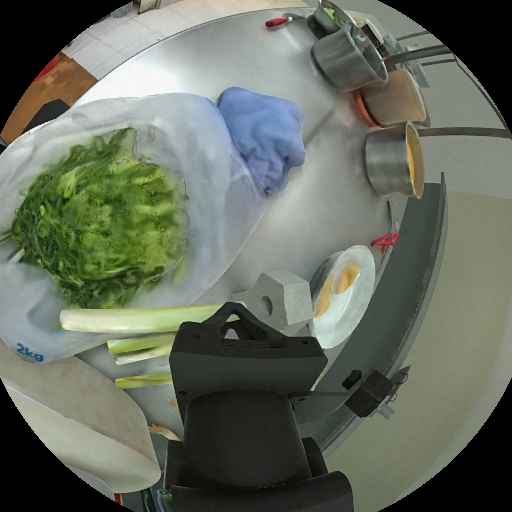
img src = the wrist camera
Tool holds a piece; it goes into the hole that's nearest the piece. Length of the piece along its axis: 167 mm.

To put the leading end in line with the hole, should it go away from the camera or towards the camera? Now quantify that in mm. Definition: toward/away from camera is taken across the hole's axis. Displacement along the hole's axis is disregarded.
Towards, 2.3 mm
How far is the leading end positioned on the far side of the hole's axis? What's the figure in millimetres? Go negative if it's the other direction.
2.3
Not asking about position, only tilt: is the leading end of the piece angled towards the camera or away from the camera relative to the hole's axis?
Towards
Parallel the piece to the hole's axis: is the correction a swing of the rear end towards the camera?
Yes
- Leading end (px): (244, 309)
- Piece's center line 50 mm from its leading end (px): (192, 315)
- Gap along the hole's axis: 22.7 mm
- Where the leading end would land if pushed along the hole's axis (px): (264, 306)
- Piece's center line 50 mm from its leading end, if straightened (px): (192, 315)
